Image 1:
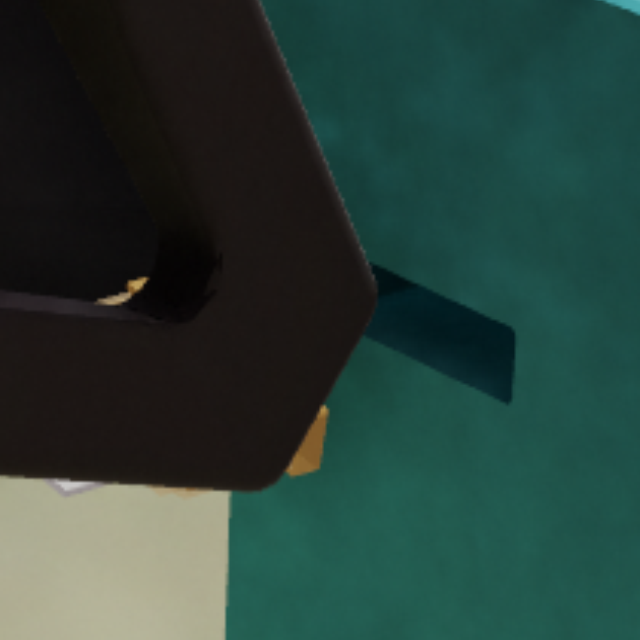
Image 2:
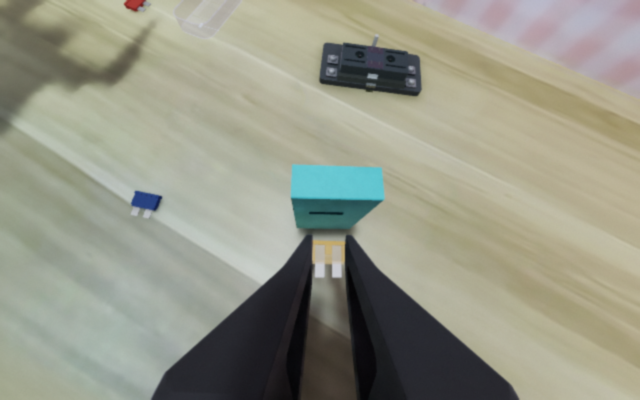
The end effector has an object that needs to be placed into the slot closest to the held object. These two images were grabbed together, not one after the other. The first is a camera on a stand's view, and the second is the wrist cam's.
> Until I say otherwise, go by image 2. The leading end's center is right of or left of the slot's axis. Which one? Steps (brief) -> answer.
Leading end at (328, 241), slot at (326, 213)
Gap along the axis ≈ 15.3 mm
Pushed straight in, it lands at (328, 213)
Its miss has a component of 1.6 px right
Scale that way ≈ 1.82 px/mm
Offset = 1.6 / 1.82 = 0.9 mm
Final answer: Right
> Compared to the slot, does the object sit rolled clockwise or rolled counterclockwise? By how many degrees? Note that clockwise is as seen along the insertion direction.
Clockwise, 9 degrees
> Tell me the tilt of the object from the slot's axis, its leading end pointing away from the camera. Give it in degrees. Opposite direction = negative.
-1
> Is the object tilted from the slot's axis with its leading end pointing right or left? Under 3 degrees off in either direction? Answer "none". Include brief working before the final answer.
Leading end at (328, 241)
10 mm back along its center line: (328, 260)
If it were straight, that would be at (328, 260)
The difference has a component of 0.2 px left
At about 1.94 px/mm, that's 0.2 / 1.94 = 0.1 mm
Its tail end leans asin(0.1 / 10) = 1° that way, so its leading end points right
Final answer: none
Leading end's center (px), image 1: (233, 370)
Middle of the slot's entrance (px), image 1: (413, 320)
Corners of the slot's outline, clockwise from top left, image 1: (318, 238), (516, 329), (511, 406), (315, 312)
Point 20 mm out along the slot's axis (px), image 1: (165, 389)
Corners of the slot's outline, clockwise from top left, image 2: (309, 211), (344, 212), (342, 214), (308, 214)
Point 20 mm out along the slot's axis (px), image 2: (326, 250)
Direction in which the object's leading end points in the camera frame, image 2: [0.01, -0.96, 0.29]
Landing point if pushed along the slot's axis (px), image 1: (422, 318)
